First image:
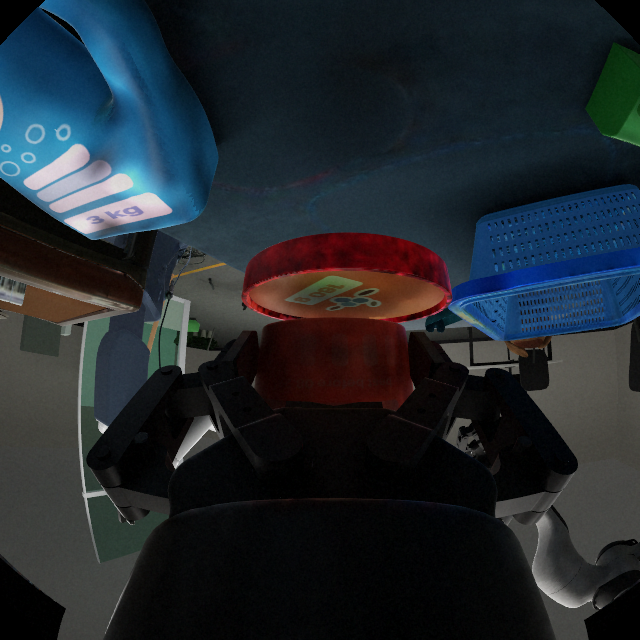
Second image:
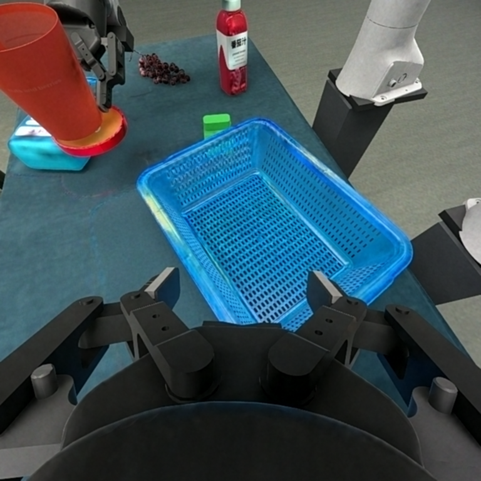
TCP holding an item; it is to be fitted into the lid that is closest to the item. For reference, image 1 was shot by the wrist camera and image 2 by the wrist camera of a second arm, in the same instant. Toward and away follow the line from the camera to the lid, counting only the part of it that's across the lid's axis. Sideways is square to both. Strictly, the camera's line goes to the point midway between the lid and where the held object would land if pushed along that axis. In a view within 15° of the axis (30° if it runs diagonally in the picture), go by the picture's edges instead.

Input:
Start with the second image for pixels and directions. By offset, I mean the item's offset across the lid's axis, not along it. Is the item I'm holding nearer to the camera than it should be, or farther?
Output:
It's nearer than it should be.
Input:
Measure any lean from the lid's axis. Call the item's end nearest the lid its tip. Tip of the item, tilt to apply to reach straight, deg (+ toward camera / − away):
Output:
2°
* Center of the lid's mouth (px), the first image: [346, 307]
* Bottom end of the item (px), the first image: [333, 329]
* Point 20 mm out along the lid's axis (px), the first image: [346, 343]
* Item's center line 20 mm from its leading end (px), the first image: [333, 363]
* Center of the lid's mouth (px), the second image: [87, 124]
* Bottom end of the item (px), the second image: [76, 122]
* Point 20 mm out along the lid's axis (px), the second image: [80, 112]
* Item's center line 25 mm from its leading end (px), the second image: [65, 107]
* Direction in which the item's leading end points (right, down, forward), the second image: [-0.01, 0.42, 0.91]
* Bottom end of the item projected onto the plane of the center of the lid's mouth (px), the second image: [81, 128]
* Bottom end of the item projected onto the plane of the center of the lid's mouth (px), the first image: [334, 311]
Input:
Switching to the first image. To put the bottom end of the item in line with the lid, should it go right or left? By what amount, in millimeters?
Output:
Right, 7.3 mm
